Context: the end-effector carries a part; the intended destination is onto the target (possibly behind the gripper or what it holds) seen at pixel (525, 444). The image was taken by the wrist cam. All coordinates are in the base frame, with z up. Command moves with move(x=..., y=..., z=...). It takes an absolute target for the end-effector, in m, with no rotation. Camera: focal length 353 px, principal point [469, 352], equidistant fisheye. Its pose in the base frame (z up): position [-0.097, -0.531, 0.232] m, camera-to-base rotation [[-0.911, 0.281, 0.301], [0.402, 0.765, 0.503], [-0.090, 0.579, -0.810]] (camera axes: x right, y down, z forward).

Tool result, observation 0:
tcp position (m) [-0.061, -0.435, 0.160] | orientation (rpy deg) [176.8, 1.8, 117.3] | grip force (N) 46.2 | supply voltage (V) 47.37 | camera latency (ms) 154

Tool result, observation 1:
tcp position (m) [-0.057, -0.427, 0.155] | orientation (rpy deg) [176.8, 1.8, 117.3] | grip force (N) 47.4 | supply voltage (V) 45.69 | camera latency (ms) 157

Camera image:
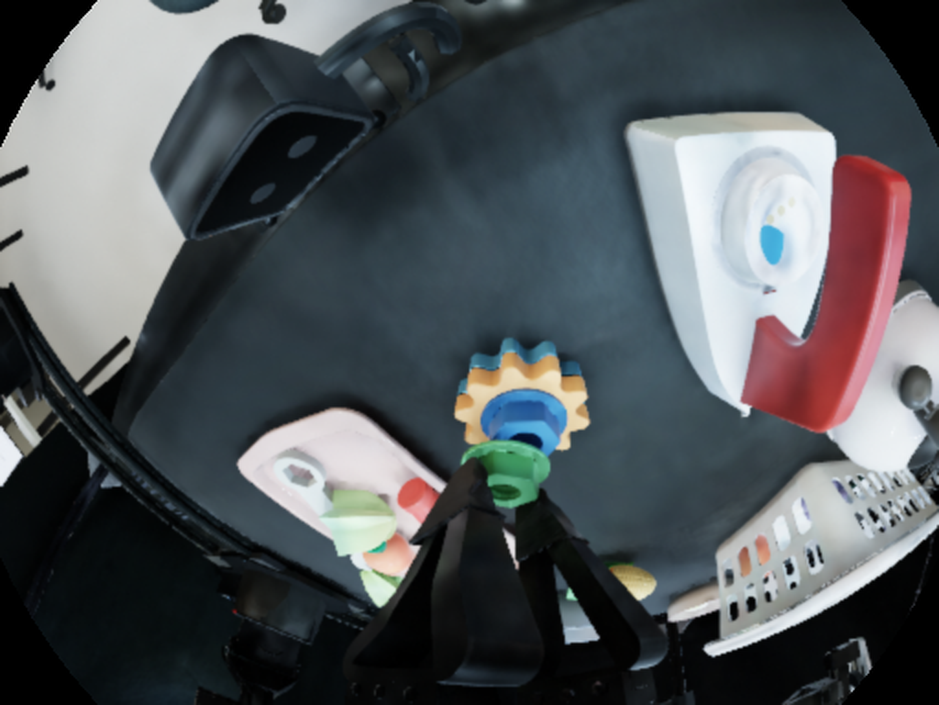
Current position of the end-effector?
[-0.057, -0.427, 0.155]
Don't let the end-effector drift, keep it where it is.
move(x=-0.057, y=-0.427, z=0.155)
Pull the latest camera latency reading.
157 ms
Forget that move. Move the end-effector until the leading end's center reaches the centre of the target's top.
move(x=-0.067, y=-0.435, z=0.153)
